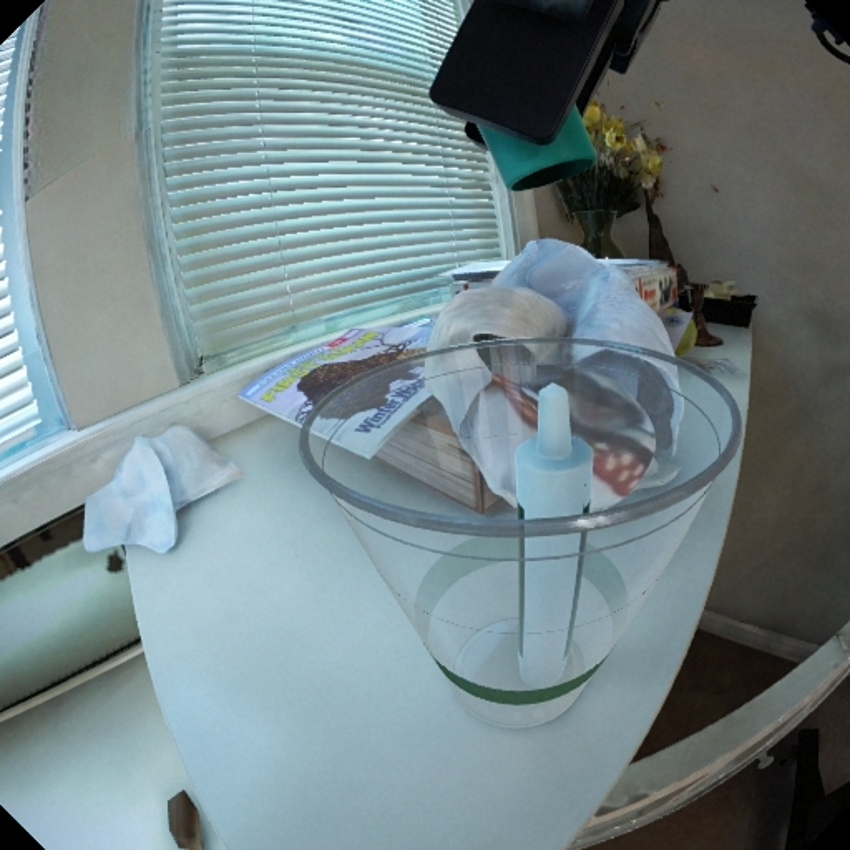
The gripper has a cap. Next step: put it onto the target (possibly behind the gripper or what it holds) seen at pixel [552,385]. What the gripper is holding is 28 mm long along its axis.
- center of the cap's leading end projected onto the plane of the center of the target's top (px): (569, 388)

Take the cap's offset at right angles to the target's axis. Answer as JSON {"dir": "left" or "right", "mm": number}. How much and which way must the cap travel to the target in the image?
{"dir": "left", "mm": 3.4}

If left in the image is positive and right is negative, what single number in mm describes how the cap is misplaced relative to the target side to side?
-3.4 mm
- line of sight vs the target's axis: 70.5°
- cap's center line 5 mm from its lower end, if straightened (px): (548, 151)
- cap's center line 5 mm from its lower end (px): (543, 153)

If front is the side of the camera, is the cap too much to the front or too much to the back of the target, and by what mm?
Too much to the front, 2.0 mm.

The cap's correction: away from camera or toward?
Away from the camera.

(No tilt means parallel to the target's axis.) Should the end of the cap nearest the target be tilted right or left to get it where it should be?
left

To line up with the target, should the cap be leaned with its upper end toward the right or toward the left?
Its upper end should be leaned toward the right.
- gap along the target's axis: 41.9 mm
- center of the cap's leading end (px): (552, 176)

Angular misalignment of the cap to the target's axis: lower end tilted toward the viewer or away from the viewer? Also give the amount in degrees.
toward, 4.3°
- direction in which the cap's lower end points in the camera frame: [0.32, 0.91, 0.25]
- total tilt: 13.5°
